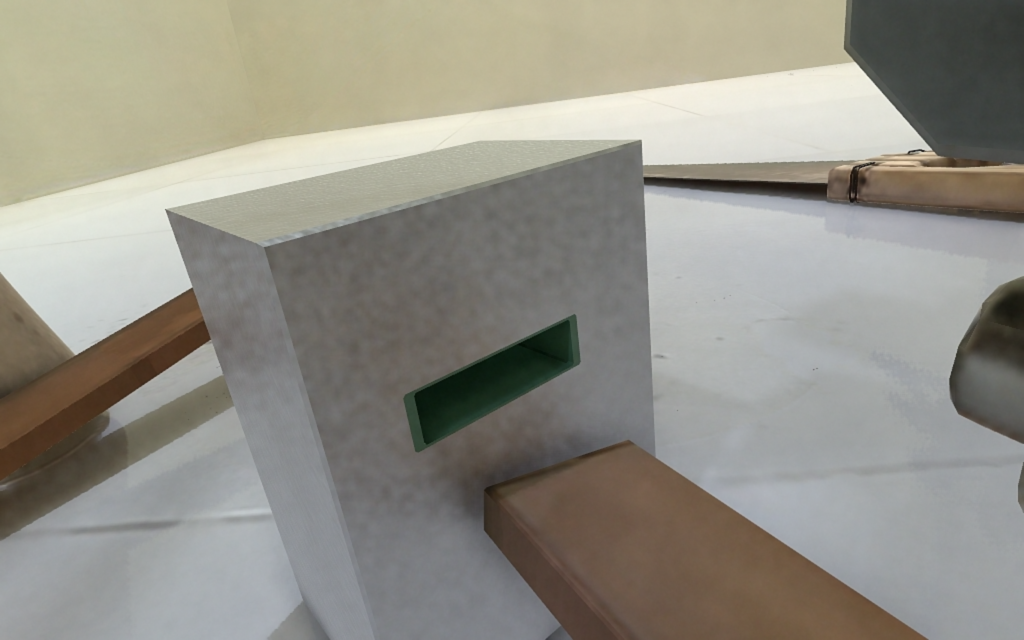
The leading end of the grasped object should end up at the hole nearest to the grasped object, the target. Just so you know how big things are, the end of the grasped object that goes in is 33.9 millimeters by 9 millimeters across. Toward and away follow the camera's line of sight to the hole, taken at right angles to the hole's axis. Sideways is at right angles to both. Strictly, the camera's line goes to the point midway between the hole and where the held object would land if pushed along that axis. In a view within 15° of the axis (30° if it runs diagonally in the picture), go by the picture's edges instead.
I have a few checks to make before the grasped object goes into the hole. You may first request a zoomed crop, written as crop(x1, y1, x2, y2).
crop(290, 120, 810, 640)
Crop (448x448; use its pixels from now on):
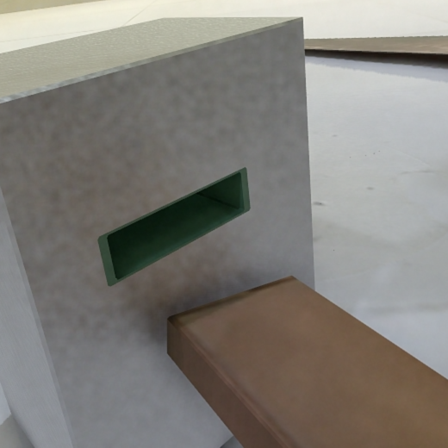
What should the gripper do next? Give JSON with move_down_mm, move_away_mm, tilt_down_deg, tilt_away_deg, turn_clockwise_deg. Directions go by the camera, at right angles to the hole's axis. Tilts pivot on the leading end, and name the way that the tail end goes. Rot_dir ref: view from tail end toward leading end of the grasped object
{"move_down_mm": -11.6, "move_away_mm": -21.6, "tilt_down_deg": -7, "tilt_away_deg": 7, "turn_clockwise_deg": -9}
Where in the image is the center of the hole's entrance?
[183, 222]
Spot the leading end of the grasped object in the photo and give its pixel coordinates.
[231, 310]
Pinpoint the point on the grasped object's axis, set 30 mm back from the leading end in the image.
[328, 394]
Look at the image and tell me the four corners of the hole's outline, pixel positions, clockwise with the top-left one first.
[106, 235], [240, 171], [244, 210], [116, 280]
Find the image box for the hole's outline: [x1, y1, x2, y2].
[106, 171, 244, 280]
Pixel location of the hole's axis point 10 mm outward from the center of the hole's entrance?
[216, 237]
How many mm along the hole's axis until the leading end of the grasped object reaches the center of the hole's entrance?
4.3 mm
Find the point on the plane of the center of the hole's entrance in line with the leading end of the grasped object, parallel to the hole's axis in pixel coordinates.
[218, 302]
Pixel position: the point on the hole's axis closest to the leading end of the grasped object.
[196, 228]
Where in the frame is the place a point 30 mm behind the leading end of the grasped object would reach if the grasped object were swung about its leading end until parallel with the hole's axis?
[348, 379]
